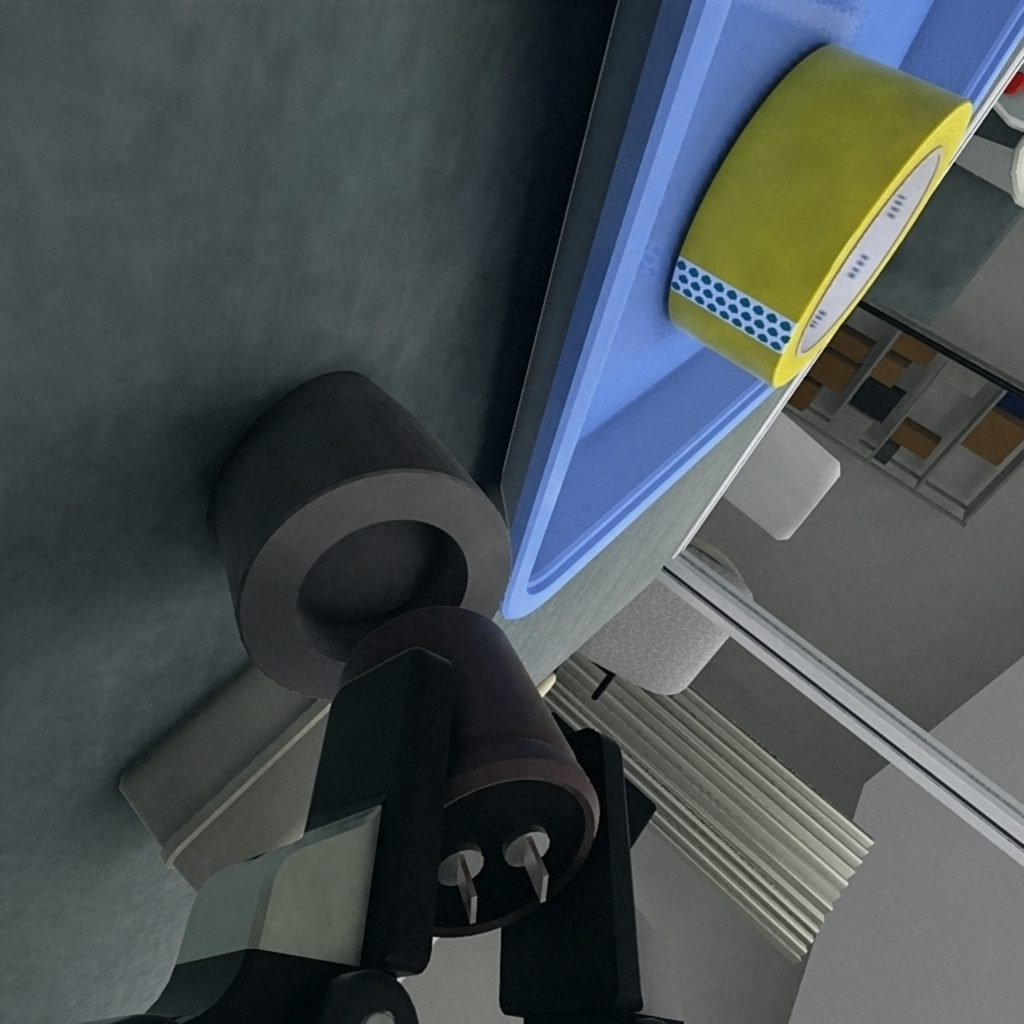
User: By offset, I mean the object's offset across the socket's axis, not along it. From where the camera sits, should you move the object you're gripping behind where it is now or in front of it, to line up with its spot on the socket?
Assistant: In front
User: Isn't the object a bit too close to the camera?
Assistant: No
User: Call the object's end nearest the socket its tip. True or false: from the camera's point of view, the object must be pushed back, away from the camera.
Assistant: False
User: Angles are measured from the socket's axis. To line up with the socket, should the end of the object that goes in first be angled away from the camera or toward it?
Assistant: toward
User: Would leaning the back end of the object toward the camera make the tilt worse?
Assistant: Yes
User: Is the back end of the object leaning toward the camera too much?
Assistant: Yes
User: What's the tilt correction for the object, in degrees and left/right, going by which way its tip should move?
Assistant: 4° left
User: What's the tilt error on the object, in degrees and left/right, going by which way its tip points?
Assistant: 4° right
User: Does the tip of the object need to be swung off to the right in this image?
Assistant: No.
